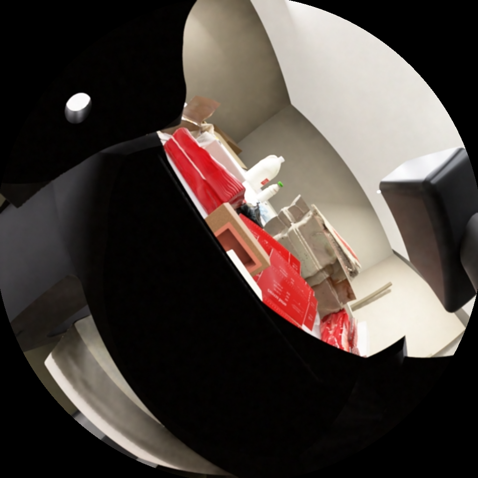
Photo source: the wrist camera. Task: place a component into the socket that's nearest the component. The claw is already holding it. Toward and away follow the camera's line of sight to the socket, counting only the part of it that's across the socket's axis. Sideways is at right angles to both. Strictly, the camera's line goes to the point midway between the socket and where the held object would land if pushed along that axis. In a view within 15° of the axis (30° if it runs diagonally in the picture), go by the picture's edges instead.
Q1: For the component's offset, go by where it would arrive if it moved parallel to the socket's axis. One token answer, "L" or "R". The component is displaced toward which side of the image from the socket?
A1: R
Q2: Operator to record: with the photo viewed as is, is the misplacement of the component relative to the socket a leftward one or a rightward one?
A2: Rightward
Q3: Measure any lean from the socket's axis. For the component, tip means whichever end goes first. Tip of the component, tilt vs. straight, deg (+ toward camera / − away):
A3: -13°
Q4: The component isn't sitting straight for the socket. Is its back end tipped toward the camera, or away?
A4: Toward
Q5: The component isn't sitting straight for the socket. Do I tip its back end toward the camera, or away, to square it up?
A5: Away
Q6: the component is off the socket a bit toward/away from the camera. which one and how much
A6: away, 17 mm
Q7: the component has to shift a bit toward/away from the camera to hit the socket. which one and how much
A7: toward, 17 mm
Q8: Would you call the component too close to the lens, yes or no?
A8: No
